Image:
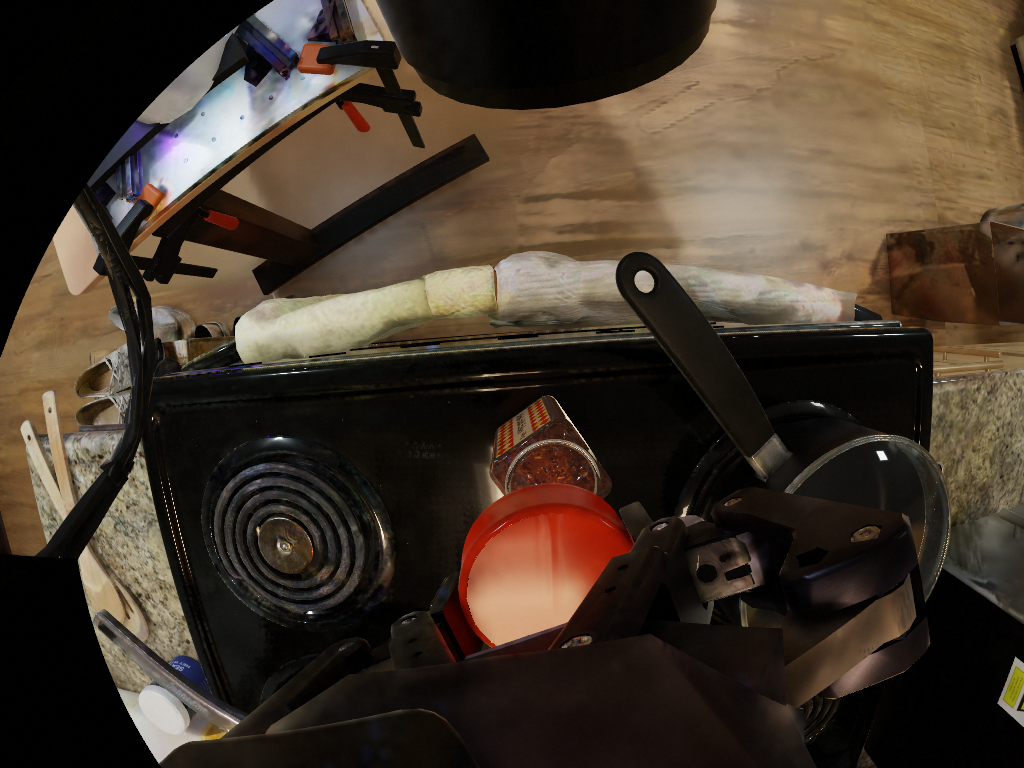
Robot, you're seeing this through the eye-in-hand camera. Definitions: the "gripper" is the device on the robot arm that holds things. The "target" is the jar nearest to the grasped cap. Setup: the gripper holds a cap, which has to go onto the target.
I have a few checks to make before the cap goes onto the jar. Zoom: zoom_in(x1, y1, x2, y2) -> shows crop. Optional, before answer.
zoom_in(370, 340, 750, 720)
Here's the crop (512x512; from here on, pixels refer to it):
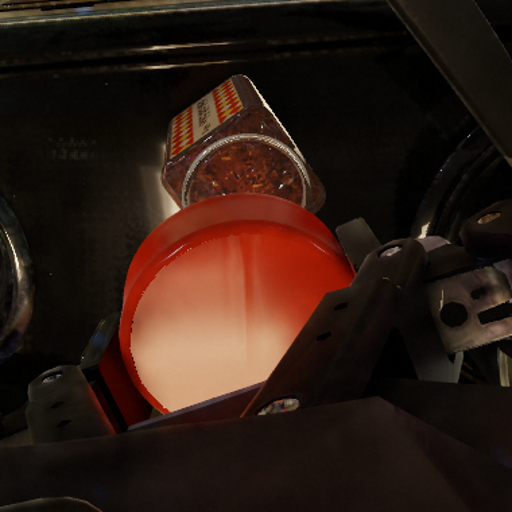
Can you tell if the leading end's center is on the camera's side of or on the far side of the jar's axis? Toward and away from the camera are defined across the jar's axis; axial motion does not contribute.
Camera's side
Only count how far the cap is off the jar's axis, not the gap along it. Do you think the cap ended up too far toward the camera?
Yes
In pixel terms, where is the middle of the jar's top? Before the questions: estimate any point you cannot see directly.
(251, 212)
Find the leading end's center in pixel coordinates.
(238, 299)
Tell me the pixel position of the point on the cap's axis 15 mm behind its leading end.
(243, 326)
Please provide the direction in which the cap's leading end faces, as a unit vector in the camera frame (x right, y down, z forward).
[-0.01, -0.11, 0.99]
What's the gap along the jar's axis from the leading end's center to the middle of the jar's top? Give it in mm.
104 mm
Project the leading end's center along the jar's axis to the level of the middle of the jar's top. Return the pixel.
(220, 183)
